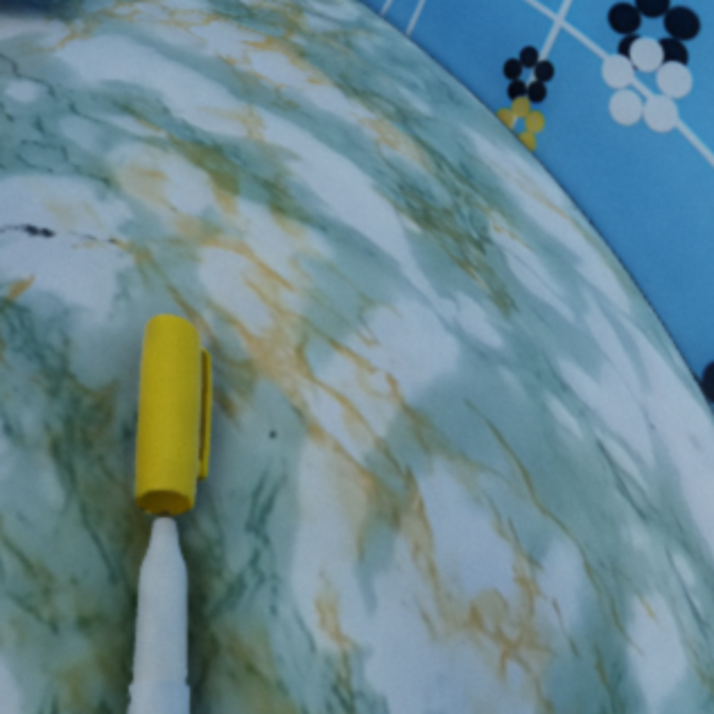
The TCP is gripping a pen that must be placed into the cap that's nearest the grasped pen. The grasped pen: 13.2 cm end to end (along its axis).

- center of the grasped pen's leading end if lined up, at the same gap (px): (164,505)
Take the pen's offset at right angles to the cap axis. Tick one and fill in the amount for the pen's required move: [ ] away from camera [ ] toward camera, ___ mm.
Toward camera, 2.0 mm
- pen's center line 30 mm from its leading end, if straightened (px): (156,672)
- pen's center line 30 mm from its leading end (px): (159,671)
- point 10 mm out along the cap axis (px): (162,554)
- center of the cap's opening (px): (164,503)
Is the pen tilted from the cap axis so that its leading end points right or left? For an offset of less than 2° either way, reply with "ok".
ok
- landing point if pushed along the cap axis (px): (165,508)
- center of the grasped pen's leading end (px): (165,510)
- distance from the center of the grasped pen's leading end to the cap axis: 2.0 mm
